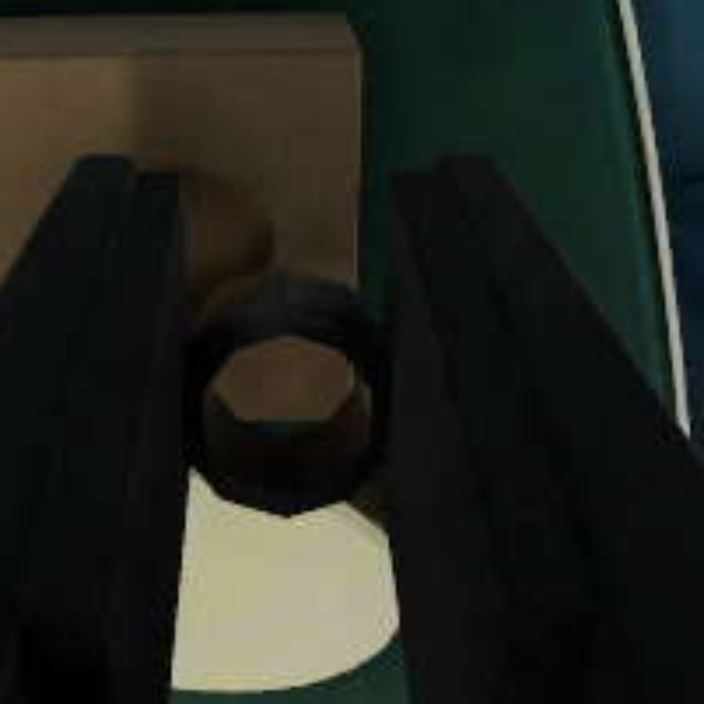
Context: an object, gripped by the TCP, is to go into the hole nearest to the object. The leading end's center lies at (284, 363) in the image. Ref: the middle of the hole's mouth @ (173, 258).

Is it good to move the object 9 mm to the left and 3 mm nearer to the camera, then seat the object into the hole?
Not yet. Tilt the object's back end 9° further from the camera, pivoting on its leading end. Then make that move, and slide it straight in.
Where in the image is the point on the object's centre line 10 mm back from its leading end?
(287, 413)
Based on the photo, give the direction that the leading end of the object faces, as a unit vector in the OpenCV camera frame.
[0.03, -0.17, 0.98]
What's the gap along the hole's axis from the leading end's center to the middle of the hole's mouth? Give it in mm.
12 mm
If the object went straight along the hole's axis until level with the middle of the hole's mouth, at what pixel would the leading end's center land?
(280, 295)
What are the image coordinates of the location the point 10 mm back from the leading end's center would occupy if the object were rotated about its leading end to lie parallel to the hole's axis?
(288, 435)
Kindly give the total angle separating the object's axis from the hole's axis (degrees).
9°
